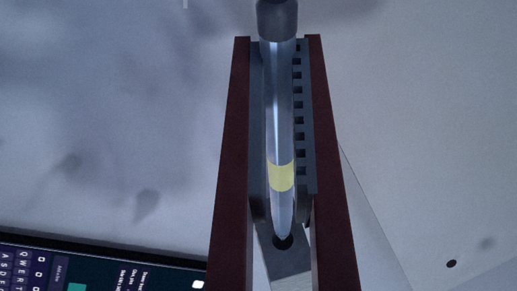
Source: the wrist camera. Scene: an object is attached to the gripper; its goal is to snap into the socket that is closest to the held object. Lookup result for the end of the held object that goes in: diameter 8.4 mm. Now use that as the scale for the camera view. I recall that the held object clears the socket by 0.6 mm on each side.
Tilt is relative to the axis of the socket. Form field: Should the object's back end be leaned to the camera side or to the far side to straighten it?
The back end should be leaned 6° to the camera side.
